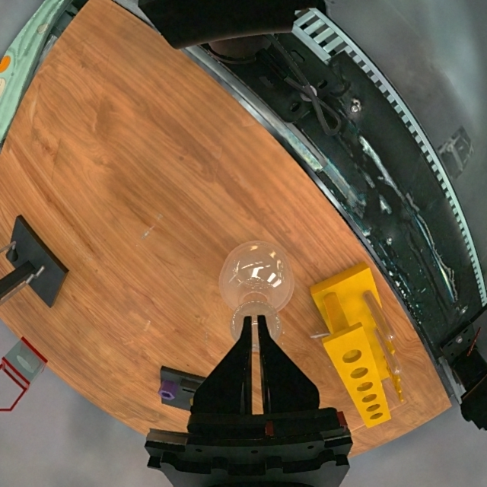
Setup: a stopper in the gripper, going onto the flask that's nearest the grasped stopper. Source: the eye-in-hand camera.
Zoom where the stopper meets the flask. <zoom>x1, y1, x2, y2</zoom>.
<zoom>200, 270, 320, 390</zoom>
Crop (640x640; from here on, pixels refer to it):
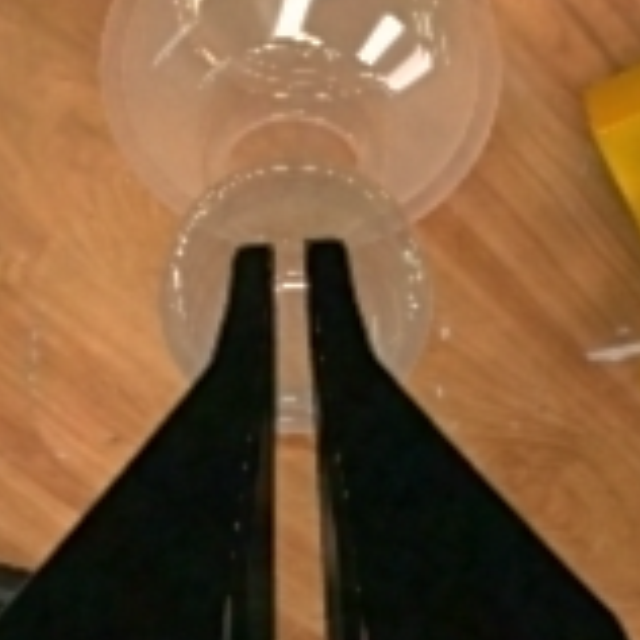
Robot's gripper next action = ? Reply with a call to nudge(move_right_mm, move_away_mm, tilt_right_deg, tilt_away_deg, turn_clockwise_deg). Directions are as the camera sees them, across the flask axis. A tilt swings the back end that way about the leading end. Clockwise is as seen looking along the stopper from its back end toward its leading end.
nudge(-1.6, 0.5, -1, 24, 0)
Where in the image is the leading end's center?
[295, 282]
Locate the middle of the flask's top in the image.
[292, 181]
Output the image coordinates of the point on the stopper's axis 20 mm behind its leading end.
[296, 323]
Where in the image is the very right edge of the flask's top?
[382, 186]
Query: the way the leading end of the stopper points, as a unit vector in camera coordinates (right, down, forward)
[0.05, 0.04, 1.00]
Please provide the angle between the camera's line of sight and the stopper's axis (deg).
16
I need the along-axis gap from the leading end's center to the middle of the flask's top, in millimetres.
26.4
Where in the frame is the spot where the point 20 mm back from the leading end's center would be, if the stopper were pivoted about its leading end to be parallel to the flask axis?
[289, 376]
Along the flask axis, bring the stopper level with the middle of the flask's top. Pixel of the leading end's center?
[302, 179]
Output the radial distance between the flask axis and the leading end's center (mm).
1.6
